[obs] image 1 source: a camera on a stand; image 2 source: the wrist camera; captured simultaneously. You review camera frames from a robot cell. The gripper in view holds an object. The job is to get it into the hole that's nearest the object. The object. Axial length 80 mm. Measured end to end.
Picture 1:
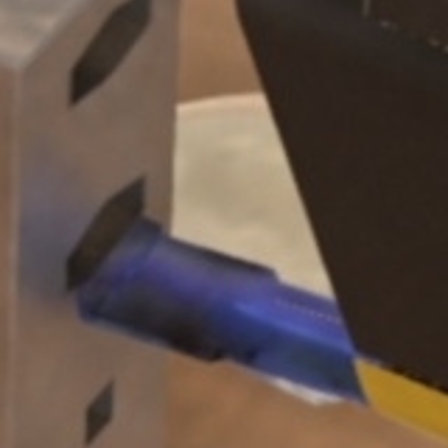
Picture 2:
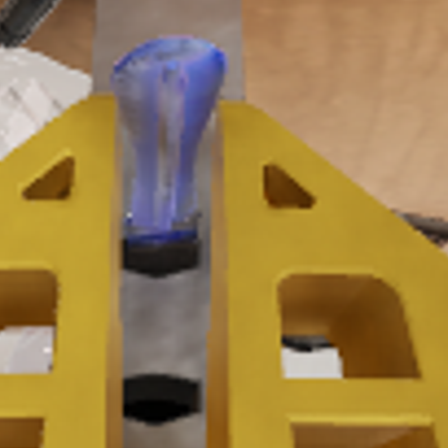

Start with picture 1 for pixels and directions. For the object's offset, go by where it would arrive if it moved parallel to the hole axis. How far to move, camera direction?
1 mm toward the camera.
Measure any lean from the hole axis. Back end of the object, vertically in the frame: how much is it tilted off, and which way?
2°, up
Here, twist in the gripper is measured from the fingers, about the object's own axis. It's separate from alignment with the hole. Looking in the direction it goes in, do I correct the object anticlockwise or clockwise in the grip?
clockwise
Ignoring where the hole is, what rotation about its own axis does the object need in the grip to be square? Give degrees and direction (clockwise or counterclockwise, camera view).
7° clockwise
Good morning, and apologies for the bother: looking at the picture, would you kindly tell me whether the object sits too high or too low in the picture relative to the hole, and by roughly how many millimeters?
Too low, by 3 mm
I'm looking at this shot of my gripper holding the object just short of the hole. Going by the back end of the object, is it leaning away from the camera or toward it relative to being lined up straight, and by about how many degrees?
Toward the camera, 2°
